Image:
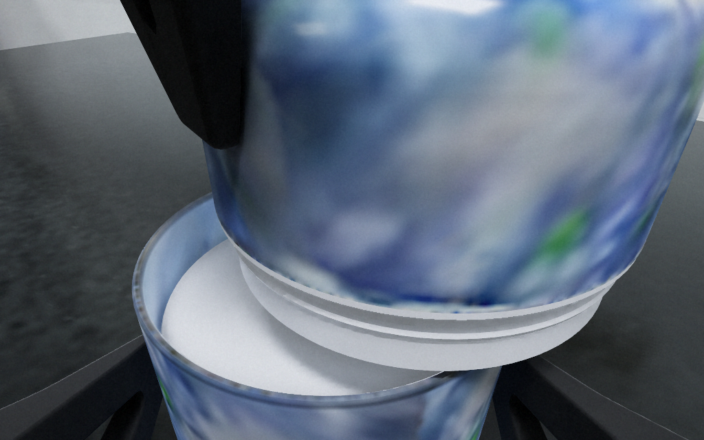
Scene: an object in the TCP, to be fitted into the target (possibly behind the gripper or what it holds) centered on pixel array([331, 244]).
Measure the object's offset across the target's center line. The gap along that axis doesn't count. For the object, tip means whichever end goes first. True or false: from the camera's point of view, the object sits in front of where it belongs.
False
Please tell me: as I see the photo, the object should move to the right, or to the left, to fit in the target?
To the left
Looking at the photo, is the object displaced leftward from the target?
No
